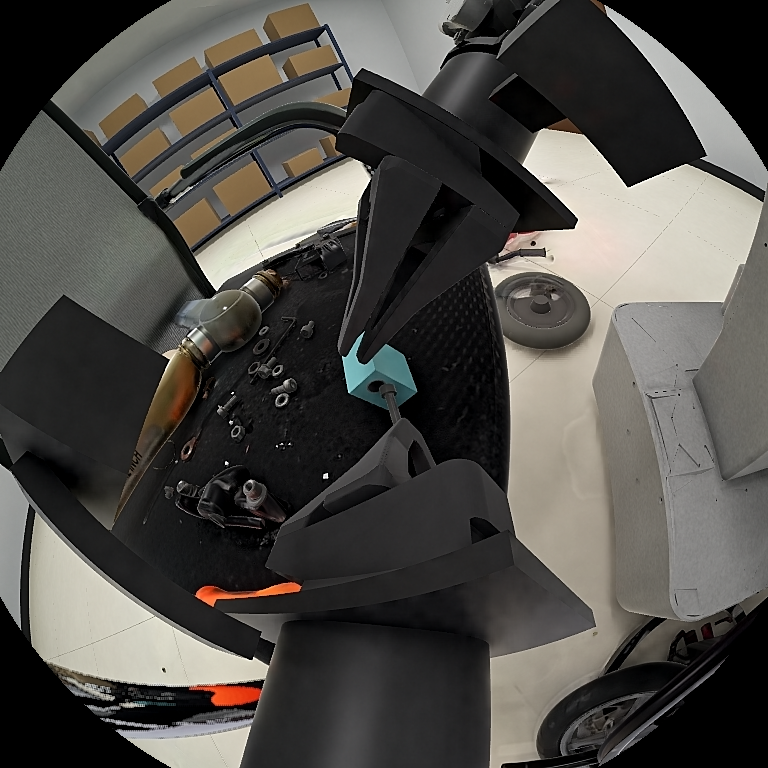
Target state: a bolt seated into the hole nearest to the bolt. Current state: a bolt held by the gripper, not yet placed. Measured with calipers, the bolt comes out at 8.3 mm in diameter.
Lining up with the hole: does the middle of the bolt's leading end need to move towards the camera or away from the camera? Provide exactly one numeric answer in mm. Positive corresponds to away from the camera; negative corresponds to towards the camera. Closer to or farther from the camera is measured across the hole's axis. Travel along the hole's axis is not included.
+0.3
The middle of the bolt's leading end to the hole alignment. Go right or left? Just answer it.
Left
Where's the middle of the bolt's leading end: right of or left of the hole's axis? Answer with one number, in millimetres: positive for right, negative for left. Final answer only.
+5.0
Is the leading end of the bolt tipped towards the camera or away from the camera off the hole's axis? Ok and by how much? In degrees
Towards, 9 degrees
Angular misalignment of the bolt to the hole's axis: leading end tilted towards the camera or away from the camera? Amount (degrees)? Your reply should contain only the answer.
Towards, 9 degrees
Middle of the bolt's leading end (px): [386, 386]
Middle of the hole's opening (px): [376, 386]
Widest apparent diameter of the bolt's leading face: 16 px
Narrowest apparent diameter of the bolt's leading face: 8 px
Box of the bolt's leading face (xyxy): [378, 382, 394, 391]
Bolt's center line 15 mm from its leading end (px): [393, 411]
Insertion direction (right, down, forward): [-0.21, -0.74, 0.64]
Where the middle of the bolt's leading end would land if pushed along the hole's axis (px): [385, 383]
